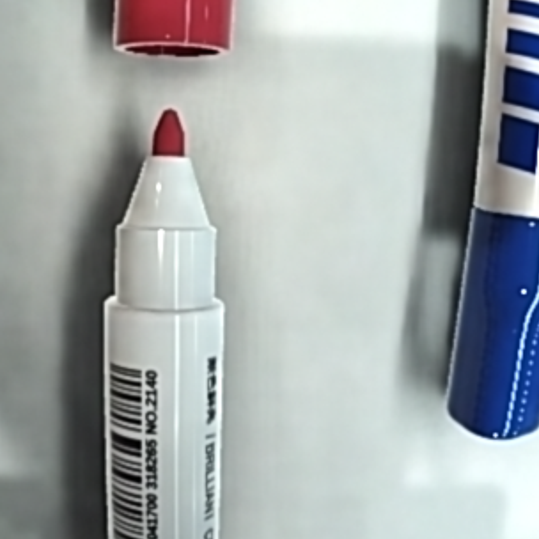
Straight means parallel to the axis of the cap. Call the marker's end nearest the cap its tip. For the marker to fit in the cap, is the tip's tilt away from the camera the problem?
Yes
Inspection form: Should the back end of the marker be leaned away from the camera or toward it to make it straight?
The back end should be leaned 4° away from the camera.
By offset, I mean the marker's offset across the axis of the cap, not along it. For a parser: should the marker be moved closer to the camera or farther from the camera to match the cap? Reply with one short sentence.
It should be moved farther from the camera.
